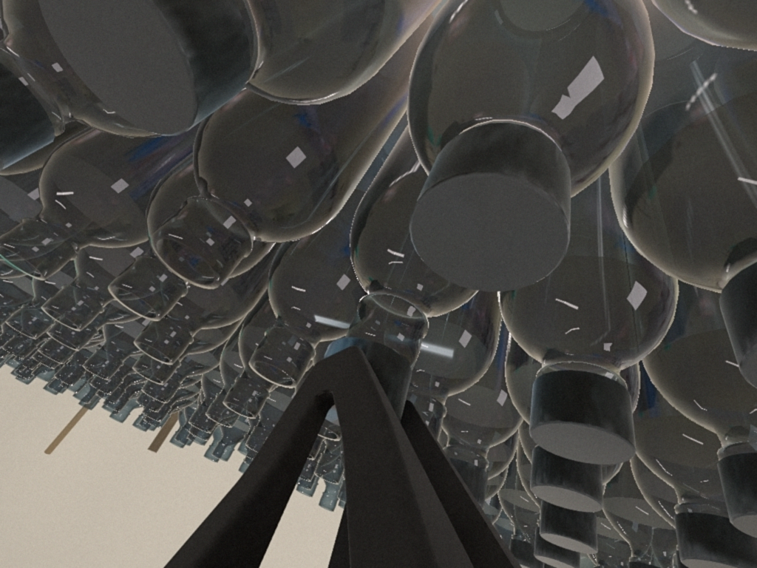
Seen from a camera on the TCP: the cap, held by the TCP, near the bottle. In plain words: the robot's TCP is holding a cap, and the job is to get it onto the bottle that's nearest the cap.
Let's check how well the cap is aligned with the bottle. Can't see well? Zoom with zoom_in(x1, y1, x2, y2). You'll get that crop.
zoom_in(310, 290, 440, 420)
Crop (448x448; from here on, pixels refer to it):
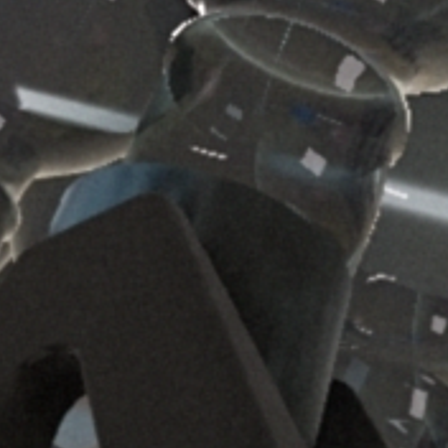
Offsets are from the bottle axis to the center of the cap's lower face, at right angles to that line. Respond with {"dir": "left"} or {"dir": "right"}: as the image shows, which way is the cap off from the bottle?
{"dir": "left"}
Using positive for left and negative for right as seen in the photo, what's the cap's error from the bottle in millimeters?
+1.7 mm
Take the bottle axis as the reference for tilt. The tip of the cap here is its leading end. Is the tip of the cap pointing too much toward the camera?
No
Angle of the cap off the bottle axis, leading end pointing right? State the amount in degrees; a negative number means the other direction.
-3
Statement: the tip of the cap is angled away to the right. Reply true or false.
false
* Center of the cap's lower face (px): (203, 254)
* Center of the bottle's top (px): (230, 235)
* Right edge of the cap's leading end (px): (347, 305)
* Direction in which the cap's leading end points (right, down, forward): [0.27, -0.72, 0.64]
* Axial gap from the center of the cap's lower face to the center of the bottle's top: 0.40 cm
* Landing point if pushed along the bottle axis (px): (218, 218)
